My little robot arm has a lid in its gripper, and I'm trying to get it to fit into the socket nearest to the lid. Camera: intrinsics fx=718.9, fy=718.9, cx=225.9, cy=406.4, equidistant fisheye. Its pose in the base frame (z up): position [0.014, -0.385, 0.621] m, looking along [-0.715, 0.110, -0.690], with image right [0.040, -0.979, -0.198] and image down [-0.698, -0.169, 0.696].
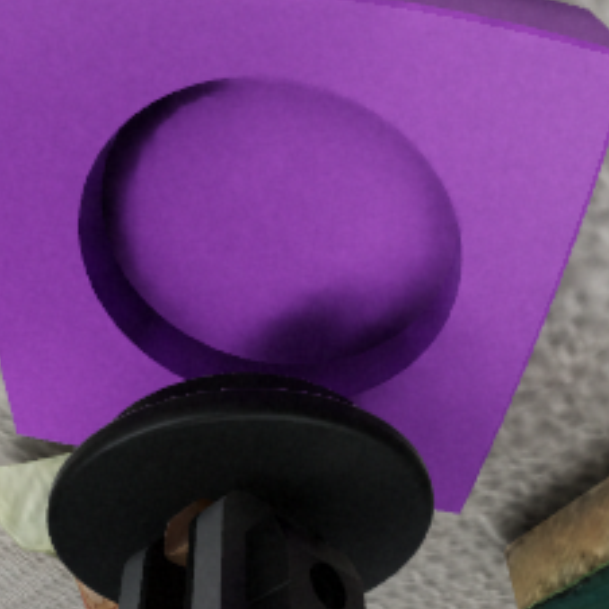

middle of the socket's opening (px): [263, 263]
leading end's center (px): [238, 477]
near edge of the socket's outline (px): [307, 83]
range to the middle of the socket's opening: 11.5 cm
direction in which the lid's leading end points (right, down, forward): [-0.04, -0.73, 0.68]
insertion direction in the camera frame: [0.20, -0.70, 0.69]
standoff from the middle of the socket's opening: 22 mm
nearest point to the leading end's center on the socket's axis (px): [237, 352]
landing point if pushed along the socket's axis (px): [261, 385]
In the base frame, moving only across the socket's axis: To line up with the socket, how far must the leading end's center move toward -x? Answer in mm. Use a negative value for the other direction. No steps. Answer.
-27
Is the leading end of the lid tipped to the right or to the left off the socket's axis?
left
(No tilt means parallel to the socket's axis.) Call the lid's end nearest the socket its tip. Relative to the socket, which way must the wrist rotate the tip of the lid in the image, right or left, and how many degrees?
Right, 14 degrees
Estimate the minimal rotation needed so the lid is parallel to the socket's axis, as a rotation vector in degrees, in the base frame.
[-14, 1, 0]
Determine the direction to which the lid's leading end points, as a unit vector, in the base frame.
[0.02, 0.23, -0.97]
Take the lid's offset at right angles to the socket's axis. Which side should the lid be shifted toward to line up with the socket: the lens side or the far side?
the lens side
